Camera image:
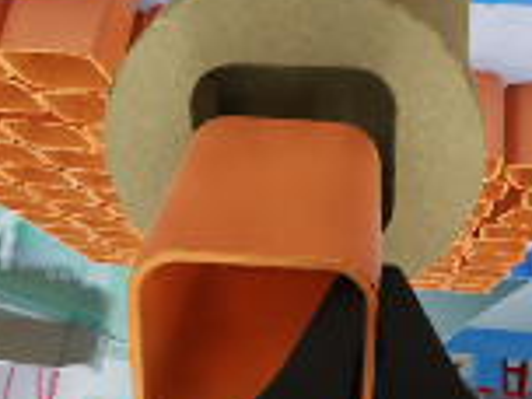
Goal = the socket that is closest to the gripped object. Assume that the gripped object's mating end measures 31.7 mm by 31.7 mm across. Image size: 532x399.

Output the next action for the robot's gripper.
Turn the gripped object 2 degrees anticlockwise, as seen from its back end. Move the gripped object 5.2 mm toward the viewer. Then push it straight in.
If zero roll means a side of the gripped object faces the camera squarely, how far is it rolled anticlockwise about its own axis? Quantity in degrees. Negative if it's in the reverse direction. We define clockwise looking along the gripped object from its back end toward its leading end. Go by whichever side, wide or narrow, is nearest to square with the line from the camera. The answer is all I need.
8
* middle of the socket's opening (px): [294, 158]
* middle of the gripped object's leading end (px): [284, 196]
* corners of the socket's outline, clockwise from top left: [187, 62], [398, 68], [392, 245], [198, 239]
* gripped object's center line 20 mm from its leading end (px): [268, 276]
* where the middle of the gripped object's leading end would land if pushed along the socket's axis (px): [287, 183]
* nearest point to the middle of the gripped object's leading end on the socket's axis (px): [291, 171]
